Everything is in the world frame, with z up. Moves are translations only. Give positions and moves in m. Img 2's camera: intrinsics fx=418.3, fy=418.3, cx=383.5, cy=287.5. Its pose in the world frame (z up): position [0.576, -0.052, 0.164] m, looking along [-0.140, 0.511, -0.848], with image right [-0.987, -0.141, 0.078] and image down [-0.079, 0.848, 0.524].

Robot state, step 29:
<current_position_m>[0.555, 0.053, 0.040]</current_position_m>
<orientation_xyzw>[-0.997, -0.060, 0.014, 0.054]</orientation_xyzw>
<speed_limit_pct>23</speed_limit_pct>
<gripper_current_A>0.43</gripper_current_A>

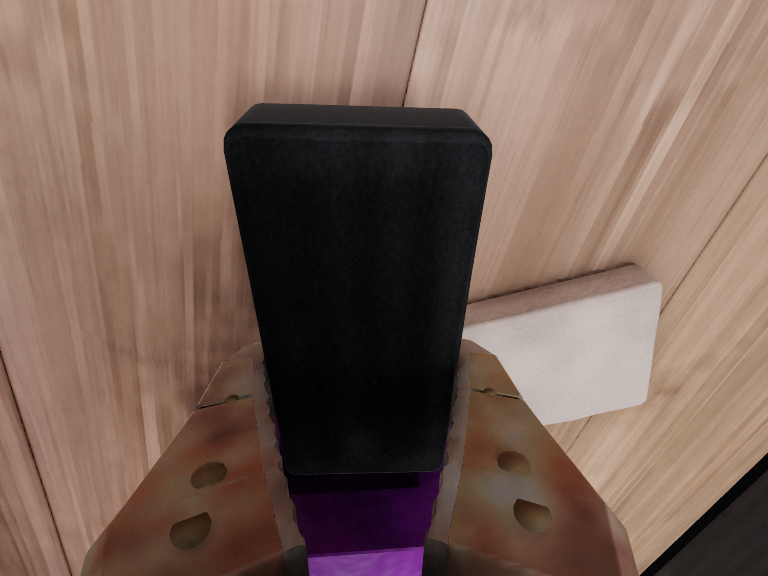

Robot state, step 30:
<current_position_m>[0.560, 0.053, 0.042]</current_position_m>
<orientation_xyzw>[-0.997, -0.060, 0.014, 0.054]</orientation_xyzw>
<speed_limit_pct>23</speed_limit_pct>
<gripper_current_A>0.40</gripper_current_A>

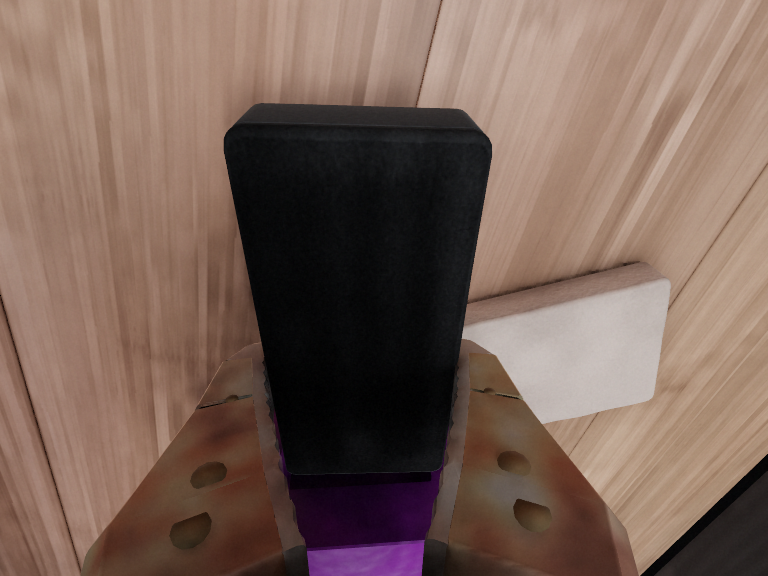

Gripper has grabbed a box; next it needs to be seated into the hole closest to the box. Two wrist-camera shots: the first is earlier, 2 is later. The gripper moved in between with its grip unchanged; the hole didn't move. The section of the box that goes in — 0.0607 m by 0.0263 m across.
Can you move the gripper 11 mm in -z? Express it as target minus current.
[0.000, 0.000, -0.011]
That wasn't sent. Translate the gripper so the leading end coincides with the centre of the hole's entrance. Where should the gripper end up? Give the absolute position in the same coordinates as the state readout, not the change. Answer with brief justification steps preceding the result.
Now at [0.560, 0.053, 0.042]
Move by [0.004, 0.007, 0.000]
x: 0.560 + 0.004 = 0.564
y: 0.053 + 0.007 = 0.060
z: 0.042 + 0.000 = 0.042
=> [0.564, 0.060, 0.042]
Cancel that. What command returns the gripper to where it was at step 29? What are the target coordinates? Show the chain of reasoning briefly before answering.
Now at [0.560, 0.053, 0.042]
Move by [-0.005, 0.000, -0.002]
x: 0.560 - 0.005 = 0.555
y: 0.053 + 0.000 = 0.053
z: 0.042 - 0.002 = 0.040
=> [0.555, 0.053, 0.040]
